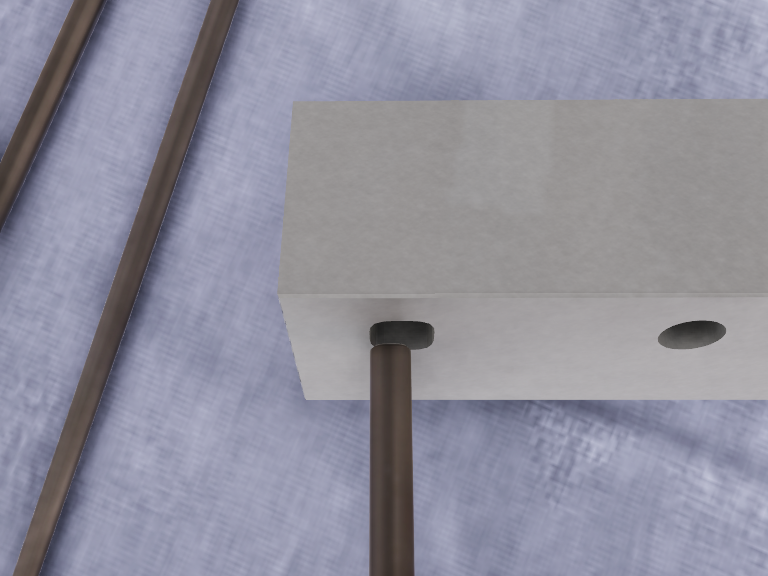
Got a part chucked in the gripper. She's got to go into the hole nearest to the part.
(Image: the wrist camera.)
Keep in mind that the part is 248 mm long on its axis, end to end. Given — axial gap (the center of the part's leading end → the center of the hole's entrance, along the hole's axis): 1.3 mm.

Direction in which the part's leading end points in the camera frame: [0.00, -0.90, 0.43]
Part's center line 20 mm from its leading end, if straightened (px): (390, 477)
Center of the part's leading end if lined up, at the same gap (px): (401, 343)

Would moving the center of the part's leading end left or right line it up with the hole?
Right

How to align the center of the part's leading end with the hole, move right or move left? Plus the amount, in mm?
1.8 mm right
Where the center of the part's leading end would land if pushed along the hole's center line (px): (390, 341)
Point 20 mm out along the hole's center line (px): (402, 463)
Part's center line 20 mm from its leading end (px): (391, 480)
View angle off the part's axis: 69°
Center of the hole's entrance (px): (401, 335)
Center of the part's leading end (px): (390, 349)

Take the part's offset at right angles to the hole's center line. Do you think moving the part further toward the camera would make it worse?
No
